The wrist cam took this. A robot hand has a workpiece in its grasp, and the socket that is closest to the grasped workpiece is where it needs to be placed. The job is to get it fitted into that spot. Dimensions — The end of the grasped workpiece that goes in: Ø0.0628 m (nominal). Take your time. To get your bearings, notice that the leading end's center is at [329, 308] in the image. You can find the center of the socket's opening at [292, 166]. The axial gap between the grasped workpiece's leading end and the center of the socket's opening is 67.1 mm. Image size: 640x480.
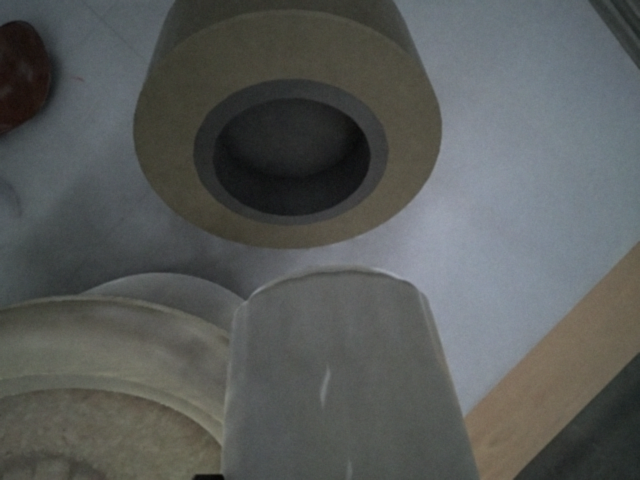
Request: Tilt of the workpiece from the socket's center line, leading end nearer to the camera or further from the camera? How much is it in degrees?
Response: 0°
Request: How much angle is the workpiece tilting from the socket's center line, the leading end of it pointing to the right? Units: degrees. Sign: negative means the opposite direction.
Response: 0
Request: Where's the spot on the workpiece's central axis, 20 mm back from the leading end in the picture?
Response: [336, 370]
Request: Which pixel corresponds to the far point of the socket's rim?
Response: [298, 216]
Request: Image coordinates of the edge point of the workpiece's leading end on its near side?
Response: [329, 263]
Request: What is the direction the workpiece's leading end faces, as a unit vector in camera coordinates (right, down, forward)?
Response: [-0.08, -0.81, 0.58]
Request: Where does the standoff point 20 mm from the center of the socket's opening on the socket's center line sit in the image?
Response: [294, 202]
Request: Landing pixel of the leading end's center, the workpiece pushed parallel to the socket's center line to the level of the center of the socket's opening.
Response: [315, 165]
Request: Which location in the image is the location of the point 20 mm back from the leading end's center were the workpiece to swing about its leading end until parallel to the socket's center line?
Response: [336, 370]
